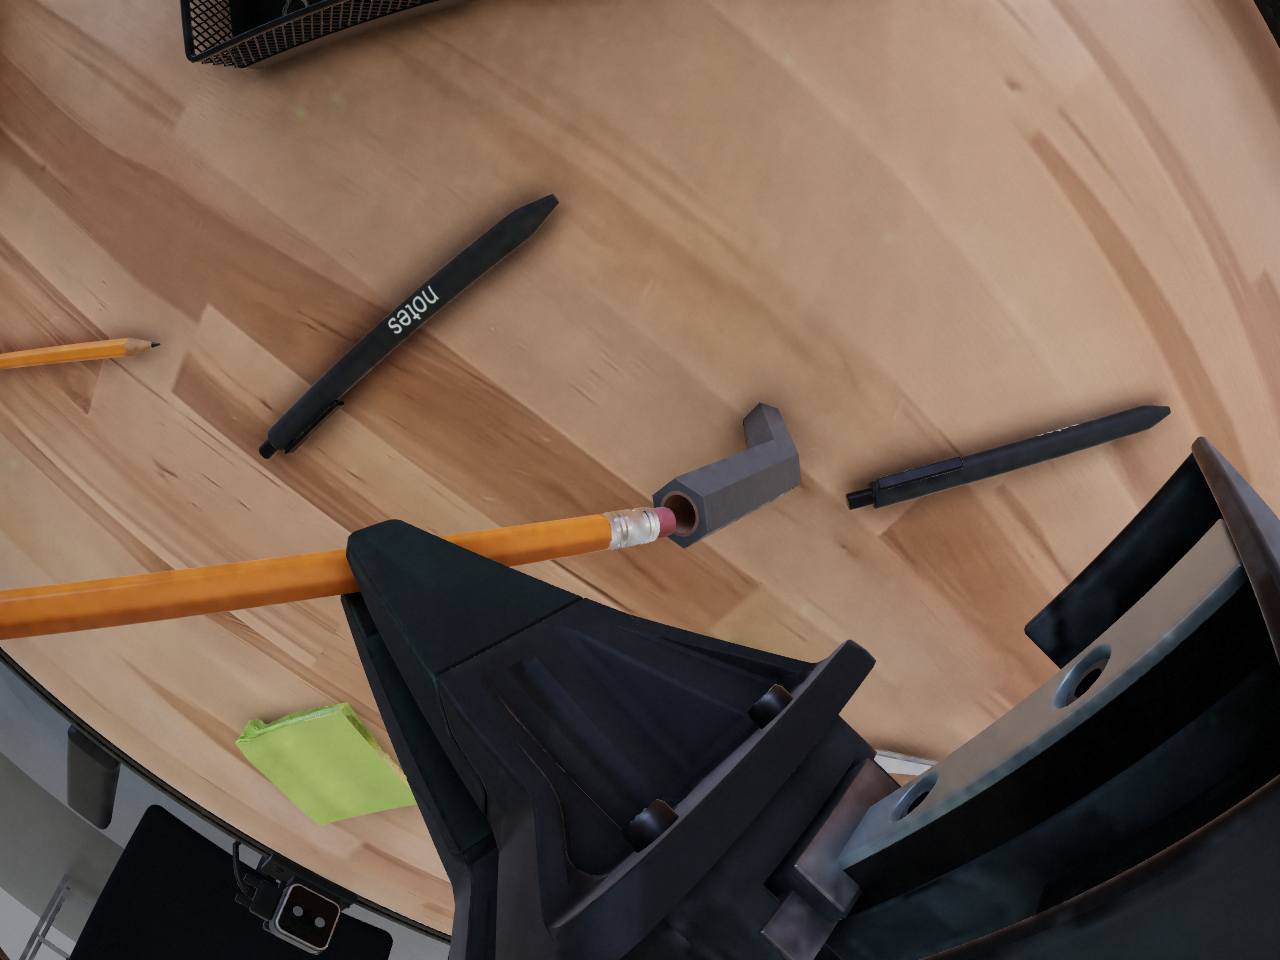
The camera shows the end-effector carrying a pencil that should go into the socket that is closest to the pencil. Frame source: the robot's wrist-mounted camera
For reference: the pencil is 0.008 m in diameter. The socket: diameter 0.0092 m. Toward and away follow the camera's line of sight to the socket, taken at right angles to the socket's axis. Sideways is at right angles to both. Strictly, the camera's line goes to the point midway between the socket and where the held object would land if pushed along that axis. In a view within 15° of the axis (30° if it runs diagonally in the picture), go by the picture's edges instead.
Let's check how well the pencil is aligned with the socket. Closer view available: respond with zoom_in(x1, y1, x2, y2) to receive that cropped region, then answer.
zoom_in(530, 430, 710, 610)
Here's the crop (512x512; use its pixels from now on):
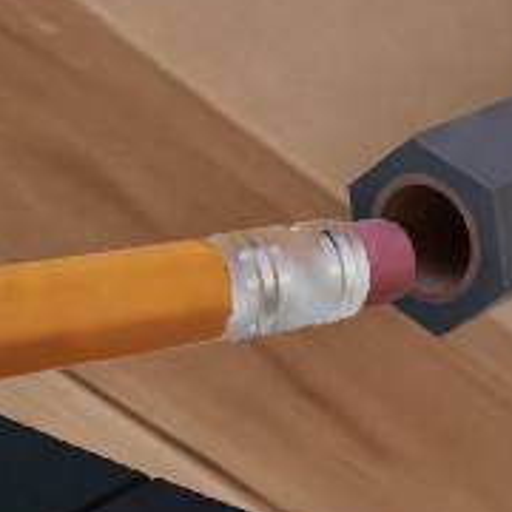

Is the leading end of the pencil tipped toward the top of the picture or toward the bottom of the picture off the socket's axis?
down

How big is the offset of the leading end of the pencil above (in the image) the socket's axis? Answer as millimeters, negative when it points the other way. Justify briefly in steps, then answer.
Leading end at (392, 259), socket at (424, 238)
Gap along the axis ≈ 4.7 mm
Pushed straight in, it lands at (426, 243)
Its miss has a component of 5.2 px toward the bottom of the picture
Scale that way ≈ 12.37 px/mm
Offset = 5.2 / 12.37 = 0.4 mm
So: -0.4

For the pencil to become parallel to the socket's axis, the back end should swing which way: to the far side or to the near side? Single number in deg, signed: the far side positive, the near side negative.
-8
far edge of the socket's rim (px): (385, 256)
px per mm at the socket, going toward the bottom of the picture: 12.4
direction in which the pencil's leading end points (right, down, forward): [0.78, -0.09, 0.62]
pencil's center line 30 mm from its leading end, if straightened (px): (124, 381)
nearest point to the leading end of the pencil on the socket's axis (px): (389, 254)
